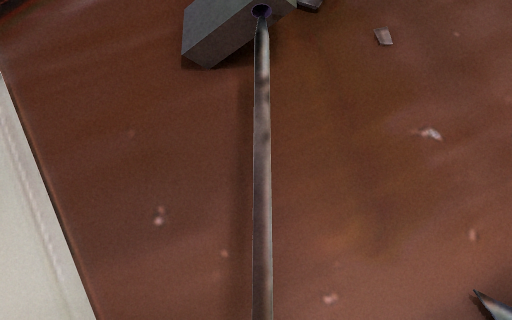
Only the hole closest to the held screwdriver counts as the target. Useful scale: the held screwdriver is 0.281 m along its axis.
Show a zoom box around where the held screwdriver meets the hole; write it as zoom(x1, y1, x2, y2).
zoom(210, 0, 310, 100)
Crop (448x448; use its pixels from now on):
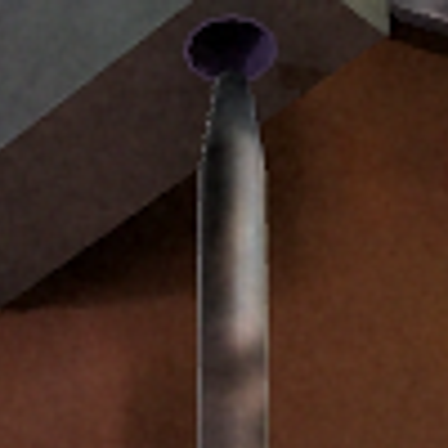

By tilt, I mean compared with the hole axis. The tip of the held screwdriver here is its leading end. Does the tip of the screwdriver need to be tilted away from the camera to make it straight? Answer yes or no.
no

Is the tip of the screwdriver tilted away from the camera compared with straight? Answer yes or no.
yes

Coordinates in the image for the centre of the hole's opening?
(230,50)

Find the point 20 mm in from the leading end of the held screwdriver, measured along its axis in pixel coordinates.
(237,233)

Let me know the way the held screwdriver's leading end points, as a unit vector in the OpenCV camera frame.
[-0.02, -0.84, 0.55]

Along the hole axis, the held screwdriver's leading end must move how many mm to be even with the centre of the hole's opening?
4 mm

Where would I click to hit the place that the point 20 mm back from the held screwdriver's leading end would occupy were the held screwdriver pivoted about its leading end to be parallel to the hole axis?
(236,247)

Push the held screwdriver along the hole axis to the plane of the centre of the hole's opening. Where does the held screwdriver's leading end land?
(231,53)

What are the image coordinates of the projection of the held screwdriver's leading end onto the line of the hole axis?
(231,79)
